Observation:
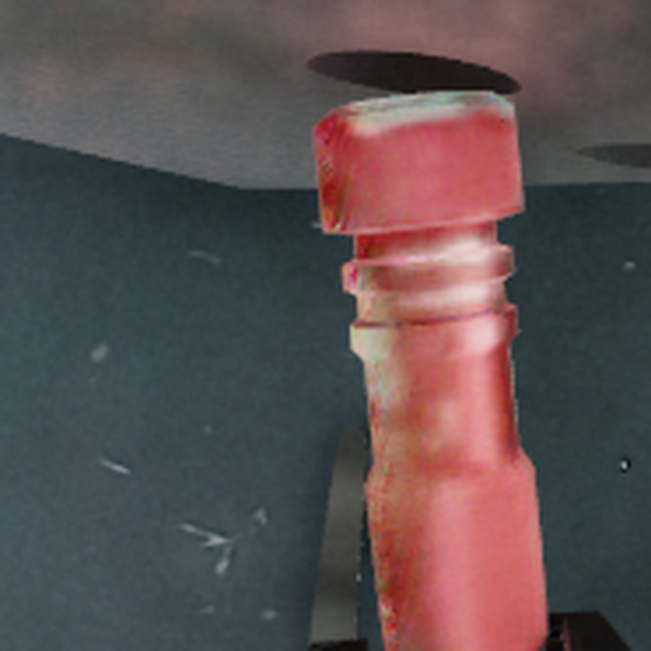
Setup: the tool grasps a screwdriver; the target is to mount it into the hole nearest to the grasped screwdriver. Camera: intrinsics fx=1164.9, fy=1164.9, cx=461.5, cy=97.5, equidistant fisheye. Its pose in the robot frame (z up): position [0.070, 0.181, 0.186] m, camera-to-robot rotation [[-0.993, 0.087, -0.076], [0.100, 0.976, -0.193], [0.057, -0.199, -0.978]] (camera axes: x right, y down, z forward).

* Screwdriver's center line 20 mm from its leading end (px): [439, 357]
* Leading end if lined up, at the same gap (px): [411, 101]
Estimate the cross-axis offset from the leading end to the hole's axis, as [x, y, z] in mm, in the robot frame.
[0.1, 0.0, -0.2]
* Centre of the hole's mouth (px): [413, 75]
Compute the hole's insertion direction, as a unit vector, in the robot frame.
[-0.20, -0.98, 0.00]
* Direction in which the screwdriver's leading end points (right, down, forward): [-0.10, -0.99, 0.09]
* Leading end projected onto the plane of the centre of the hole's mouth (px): [415, 75]
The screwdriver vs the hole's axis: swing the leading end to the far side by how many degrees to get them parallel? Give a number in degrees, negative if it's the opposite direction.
+5.7
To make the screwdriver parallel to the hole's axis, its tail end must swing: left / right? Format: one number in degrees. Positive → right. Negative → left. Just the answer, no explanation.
-12.1
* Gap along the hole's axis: 2 mm
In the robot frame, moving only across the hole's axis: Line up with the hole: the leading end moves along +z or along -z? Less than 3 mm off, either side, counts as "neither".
neither
